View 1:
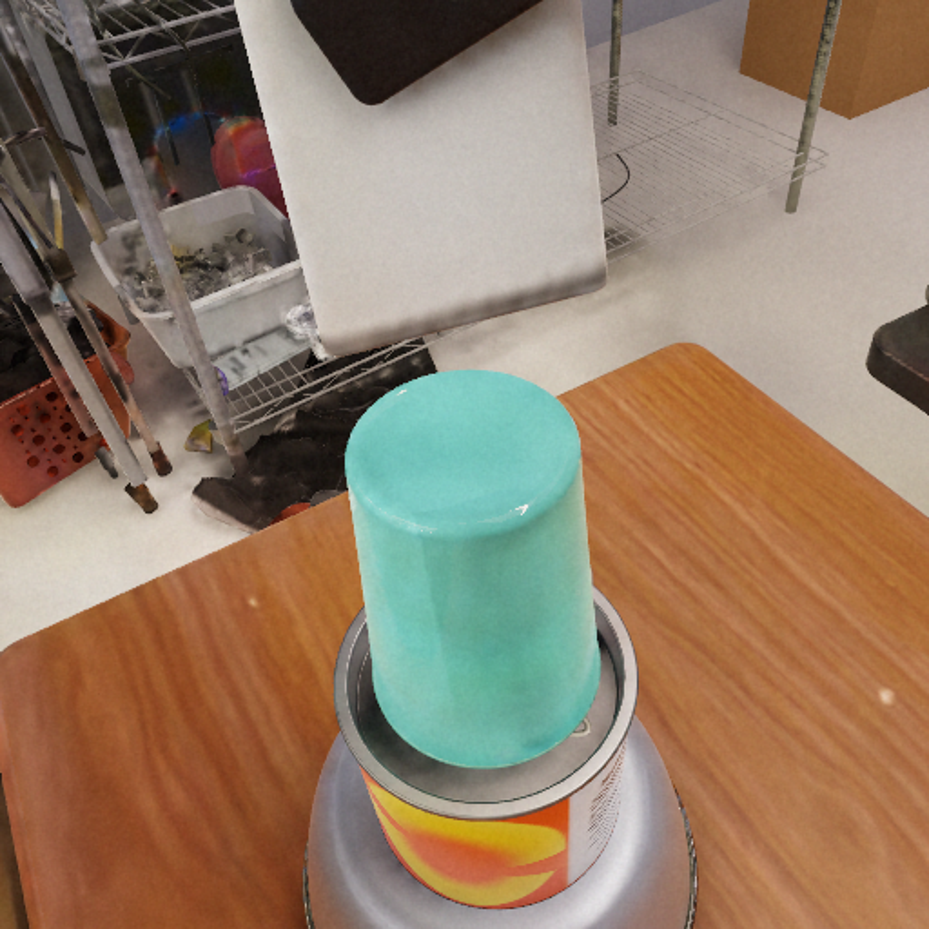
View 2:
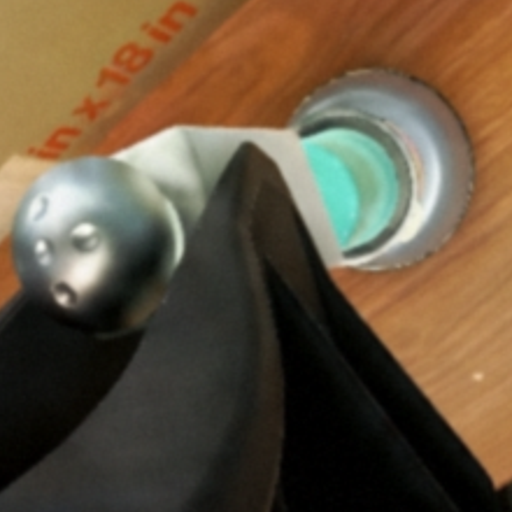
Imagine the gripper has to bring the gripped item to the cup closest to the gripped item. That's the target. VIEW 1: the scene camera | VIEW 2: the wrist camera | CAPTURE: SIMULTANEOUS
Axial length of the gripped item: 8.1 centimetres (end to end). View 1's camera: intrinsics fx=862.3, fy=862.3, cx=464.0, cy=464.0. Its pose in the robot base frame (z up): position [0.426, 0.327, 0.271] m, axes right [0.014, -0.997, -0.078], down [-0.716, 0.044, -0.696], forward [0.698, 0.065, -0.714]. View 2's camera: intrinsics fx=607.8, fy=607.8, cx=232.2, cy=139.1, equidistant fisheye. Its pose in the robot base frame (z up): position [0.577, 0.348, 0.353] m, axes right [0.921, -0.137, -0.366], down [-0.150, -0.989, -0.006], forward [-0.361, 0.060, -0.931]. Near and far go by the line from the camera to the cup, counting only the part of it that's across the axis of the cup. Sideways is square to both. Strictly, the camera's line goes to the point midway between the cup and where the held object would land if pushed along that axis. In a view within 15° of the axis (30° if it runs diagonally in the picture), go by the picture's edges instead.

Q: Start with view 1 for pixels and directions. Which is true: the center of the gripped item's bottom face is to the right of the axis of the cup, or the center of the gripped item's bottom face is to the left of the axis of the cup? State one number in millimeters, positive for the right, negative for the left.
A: 0
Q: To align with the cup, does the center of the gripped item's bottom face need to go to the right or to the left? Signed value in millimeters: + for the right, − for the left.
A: 0
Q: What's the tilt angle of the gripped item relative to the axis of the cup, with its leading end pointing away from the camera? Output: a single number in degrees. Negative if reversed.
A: 0.5
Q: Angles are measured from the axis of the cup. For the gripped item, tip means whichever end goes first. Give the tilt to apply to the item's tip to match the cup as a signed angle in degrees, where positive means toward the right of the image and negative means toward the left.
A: -3.5°
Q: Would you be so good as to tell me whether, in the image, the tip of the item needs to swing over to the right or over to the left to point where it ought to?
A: It needs to swing 3.5° over to the left.
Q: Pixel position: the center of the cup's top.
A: (460, 440)
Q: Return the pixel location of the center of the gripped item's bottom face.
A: (441, 250)
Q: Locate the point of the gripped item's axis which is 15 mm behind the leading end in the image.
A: (421, 143)
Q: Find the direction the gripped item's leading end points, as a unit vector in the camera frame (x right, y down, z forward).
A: [0.14, 0.68, 0.72]
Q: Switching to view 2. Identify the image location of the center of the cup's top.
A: (296, 204)
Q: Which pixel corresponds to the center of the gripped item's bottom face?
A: (258, 219)
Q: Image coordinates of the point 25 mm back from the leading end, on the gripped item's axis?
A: (217, 226)
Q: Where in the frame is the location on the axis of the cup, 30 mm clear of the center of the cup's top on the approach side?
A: (265, 216)
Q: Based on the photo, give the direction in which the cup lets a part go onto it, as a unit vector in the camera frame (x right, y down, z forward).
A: [0.37, 0.01, 0.93]
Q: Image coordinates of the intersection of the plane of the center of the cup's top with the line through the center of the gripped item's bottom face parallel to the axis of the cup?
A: (296, 205)
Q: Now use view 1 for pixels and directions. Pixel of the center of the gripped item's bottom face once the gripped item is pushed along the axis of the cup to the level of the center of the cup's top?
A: (462, 440)
